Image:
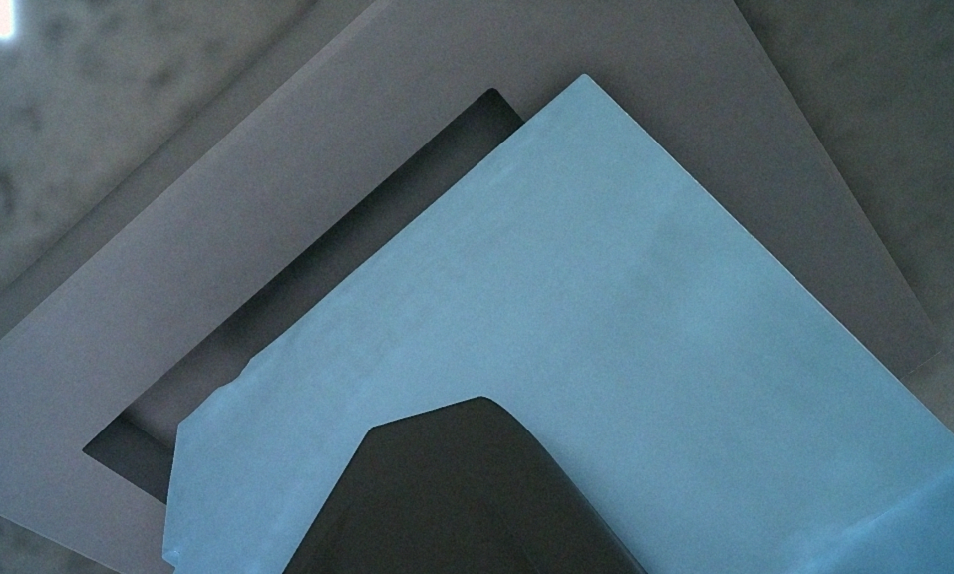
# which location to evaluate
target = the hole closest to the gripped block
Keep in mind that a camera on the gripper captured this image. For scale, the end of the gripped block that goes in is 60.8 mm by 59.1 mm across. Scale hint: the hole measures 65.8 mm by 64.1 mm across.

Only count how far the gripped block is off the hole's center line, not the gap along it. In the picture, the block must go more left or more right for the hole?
More left
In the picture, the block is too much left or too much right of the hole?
Too much right
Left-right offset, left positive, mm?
-9.6 mm
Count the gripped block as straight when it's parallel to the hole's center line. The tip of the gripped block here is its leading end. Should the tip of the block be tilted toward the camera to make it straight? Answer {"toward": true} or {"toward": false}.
{"toward": true}
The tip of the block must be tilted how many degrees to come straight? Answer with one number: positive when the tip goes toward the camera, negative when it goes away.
+7°
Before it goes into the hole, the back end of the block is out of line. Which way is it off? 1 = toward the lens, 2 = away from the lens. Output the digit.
1
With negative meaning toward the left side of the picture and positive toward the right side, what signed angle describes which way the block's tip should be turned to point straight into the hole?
-2°
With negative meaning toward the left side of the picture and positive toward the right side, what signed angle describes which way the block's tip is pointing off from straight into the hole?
+2°
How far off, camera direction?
3.7 mm too close to the camera.
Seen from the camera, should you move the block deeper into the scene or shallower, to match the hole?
Deeper
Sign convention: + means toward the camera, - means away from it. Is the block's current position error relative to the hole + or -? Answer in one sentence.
The error is +.
